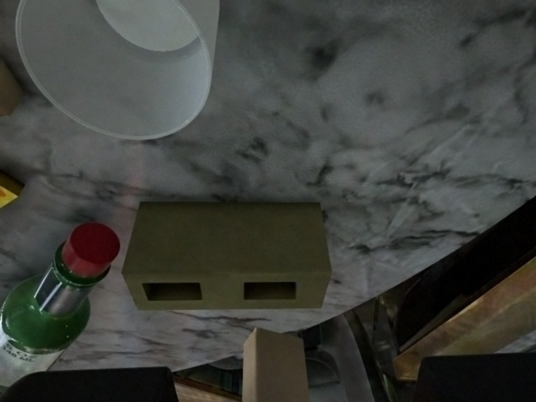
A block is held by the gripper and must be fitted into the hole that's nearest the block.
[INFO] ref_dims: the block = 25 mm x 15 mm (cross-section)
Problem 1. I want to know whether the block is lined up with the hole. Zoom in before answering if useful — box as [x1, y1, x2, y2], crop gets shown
[170, 222, 350, 402]
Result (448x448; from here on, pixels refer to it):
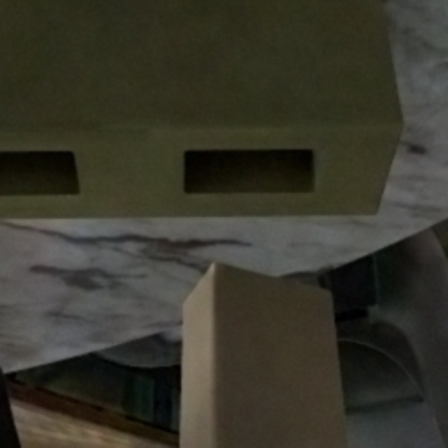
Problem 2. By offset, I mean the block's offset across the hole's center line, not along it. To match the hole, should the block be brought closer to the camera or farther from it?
Closer
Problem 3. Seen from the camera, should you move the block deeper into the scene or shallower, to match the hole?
Shallower
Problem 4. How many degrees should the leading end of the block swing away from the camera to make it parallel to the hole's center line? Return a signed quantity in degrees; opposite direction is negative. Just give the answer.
-10
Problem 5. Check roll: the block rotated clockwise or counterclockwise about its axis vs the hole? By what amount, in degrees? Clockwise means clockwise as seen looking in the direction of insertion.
clockwise, 23°
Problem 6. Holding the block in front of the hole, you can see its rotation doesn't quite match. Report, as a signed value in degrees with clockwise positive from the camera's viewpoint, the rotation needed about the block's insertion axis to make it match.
-23 degrees
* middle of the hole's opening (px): [252, 172]
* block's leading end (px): [257, 295]
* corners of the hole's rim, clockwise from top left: [183, 150], [325, 149], [316, 192], [183, 193]
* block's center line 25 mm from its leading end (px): [262, 425]
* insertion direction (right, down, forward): [-0.03, -0.73, 0.68]
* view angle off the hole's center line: 60°
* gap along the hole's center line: 18 mm
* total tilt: 10°
